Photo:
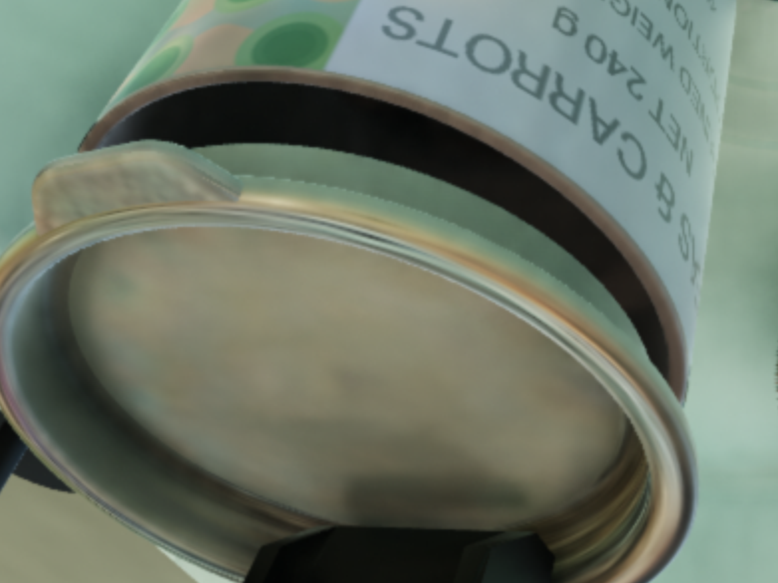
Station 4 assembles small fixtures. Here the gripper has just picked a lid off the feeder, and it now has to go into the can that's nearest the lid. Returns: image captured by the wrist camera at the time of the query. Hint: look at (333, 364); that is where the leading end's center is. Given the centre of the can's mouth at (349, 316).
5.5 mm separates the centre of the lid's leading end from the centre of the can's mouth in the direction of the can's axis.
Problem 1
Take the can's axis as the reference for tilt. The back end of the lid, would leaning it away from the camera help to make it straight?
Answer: Yes
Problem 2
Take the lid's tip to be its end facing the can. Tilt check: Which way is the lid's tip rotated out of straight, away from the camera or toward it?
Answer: The tip is rotated 2° away from the camera.
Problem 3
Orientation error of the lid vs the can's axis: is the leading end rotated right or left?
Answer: left
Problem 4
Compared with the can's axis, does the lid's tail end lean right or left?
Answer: right
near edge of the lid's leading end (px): (412, 166)
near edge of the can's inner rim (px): (429, 117)
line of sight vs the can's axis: 56 deg
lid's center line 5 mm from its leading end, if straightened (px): (315, 408)
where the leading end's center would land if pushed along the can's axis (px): (351, 320)
